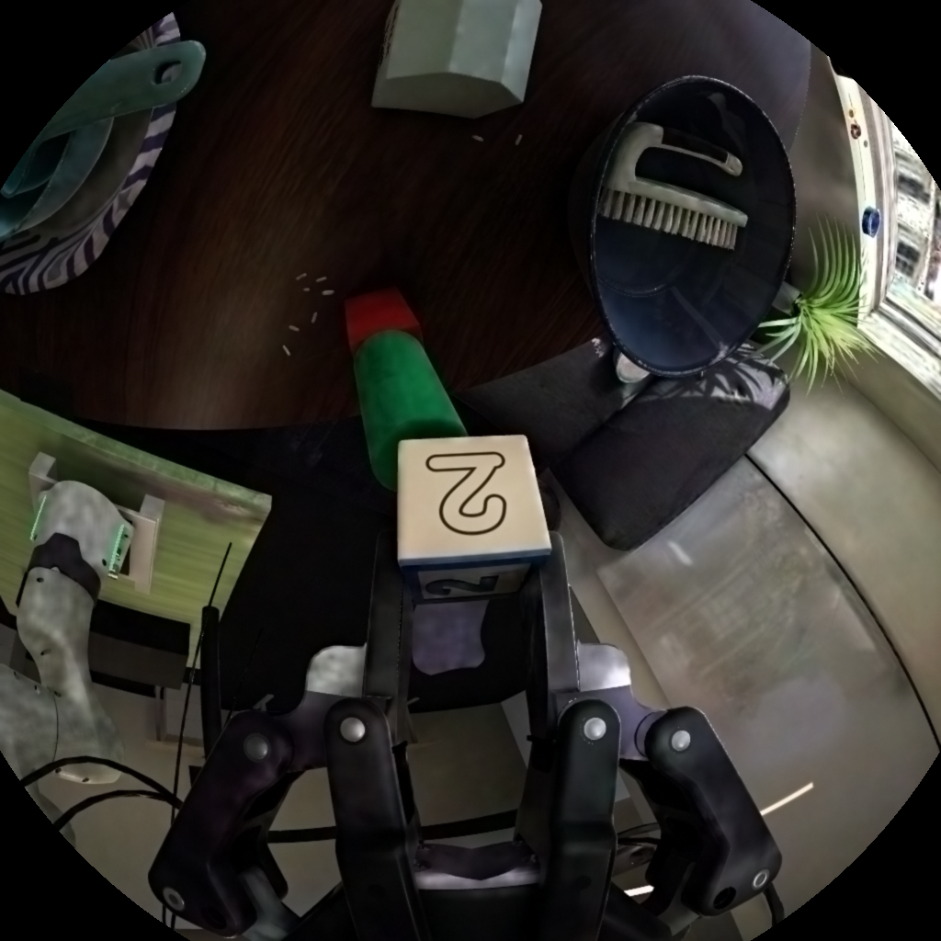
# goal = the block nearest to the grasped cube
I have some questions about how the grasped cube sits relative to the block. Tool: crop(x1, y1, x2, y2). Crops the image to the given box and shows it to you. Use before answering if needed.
crop(220, 360, 540, 680)
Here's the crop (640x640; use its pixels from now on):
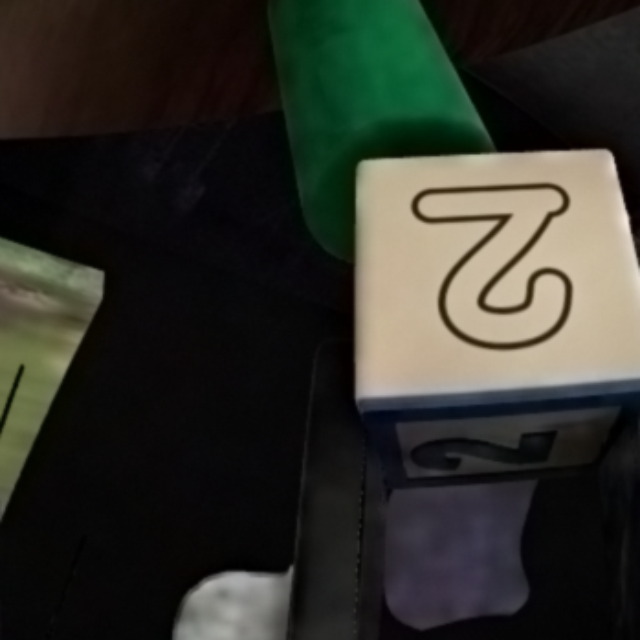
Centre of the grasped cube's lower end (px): (482, 224)
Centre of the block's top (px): (405, 199)
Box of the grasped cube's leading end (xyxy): [355, 145, 612, 288]
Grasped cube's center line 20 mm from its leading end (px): (496, 361)
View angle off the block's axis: 43.2°
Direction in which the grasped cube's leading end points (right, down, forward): [-0.10, -0.82, 0.57]
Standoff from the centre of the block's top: 9 mm
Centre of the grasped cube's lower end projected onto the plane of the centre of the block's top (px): (463, 183)
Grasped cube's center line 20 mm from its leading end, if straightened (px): (534, 339)
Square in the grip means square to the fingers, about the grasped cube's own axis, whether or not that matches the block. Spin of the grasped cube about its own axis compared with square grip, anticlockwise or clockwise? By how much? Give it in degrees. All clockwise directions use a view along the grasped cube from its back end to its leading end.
1.0° anticlockwise
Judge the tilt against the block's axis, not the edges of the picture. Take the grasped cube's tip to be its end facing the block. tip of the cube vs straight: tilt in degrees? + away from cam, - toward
-7.7°
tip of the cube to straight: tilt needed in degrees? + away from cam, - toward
+7.7°
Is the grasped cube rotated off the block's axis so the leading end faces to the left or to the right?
Right
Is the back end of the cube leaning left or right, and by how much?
Left, 14.9°
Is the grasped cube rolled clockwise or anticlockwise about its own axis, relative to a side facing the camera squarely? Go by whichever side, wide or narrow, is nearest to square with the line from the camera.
Clockwise
